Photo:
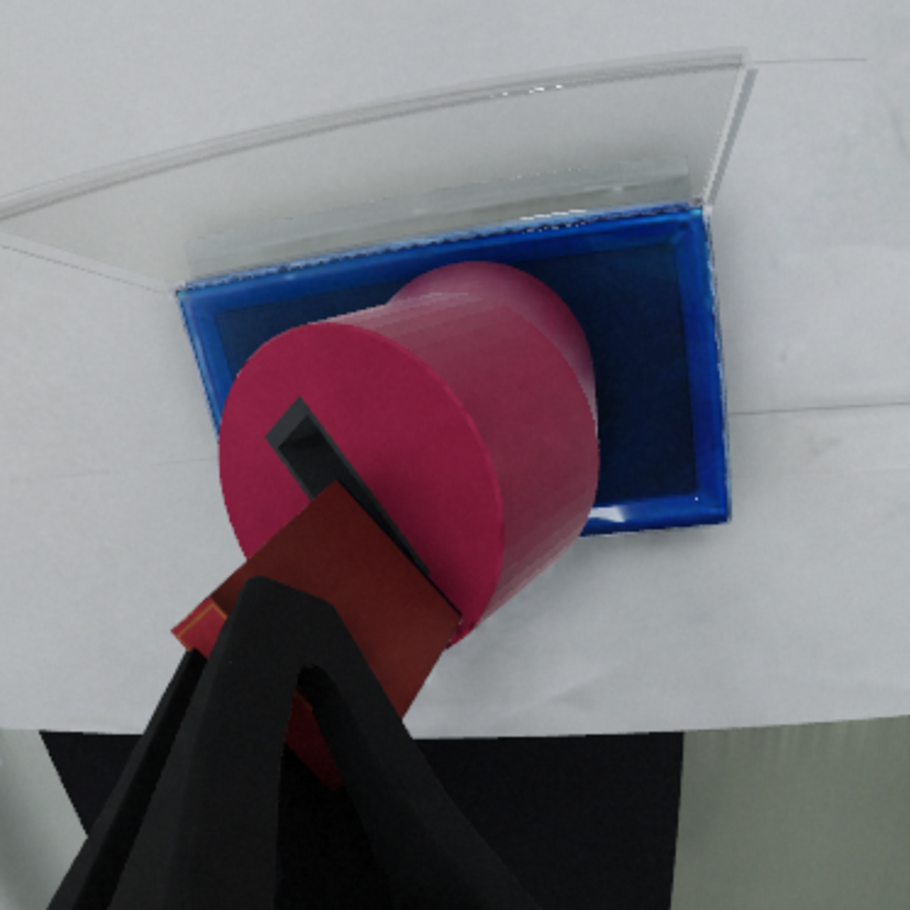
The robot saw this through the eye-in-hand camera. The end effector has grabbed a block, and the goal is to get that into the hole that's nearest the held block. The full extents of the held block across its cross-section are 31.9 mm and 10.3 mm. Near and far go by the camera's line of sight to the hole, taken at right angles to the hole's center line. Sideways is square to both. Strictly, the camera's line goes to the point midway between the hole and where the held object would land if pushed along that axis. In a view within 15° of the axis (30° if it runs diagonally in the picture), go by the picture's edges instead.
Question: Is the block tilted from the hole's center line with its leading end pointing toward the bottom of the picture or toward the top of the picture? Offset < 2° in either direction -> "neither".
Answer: up

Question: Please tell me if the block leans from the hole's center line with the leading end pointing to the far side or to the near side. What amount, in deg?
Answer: far side, 11°

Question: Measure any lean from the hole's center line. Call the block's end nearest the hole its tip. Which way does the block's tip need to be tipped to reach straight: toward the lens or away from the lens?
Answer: Toward the lens, by 11°.

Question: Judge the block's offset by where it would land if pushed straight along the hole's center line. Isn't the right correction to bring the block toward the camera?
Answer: No

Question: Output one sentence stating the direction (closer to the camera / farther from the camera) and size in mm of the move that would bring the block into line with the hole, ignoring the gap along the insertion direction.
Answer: Move it 7.4 mm farther from the camera.

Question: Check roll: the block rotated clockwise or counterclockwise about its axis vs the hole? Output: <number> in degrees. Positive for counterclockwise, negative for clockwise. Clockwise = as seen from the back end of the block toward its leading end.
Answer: -1

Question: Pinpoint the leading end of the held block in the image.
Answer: (383, 561)

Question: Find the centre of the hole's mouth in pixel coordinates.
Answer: (343, 501)

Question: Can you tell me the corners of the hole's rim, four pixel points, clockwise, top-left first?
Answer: (307, 414), (414, 559), (379, 587), (277, 448)

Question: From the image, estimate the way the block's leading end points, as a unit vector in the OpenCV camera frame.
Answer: [0.39, -0.42, 0.82]

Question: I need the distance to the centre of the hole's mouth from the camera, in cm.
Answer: 16.8 cm

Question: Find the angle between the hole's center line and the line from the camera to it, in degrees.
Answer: 43°

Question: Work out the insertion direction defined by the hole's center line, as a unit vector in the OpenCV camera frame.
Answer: [0.61, -0.34, 0.72]

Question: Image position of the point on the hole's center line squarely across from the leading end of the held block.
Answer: (320, 513)

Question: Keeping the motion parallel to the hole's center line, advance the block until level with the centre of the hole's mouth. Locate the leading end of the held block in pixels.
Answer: (405, 548)
